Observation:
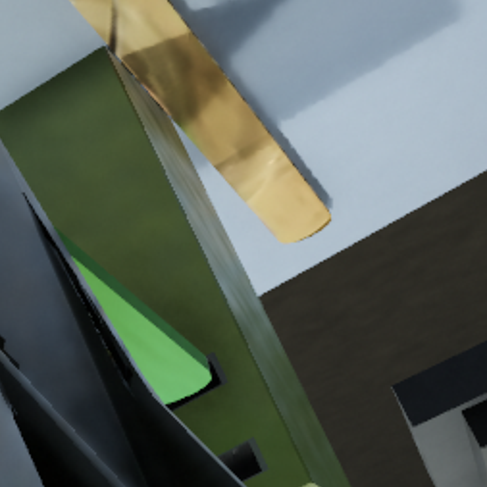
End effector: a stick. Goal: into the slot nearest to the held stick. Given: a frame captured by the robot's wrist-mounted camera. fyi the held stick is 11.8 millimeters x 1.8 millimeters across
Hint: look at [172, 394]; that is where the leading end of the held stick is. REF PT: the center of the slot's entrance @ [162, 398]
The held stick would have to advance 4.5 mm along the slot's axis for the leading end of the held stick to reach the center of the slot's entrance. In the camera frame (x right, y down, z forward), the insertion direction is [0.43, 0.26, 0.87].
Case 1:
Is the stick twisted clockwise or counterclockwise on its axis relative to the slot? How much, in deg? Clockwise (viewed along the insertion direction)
clockwise, 10°
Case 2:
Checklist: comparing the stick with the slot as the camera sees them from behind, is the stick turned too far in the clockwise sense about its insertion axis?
Yes
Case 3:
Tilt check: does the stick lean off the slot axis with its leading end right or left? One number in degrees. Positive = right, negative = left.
1
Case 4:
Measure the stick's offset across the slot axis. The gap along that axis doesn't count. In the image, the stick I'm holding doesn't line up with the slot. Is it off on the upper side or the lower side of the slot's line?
lower
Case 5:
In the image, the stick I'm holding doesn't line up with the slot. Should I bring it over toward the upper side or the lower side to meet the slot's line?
upper
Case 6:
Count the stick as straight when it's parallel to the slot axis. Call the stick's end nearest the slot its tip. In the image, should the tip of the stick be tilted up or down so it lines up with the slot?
up
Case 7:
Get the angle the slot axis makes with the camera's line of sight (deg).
25°
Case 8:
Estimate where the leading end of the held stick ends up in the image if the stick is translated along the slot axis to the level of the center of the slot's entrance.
[186, 403]
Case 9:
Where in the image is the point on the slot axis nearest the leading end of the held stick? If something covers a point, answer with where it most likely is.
[148, 389]
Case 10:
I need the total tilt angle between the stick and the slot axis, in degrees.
4°
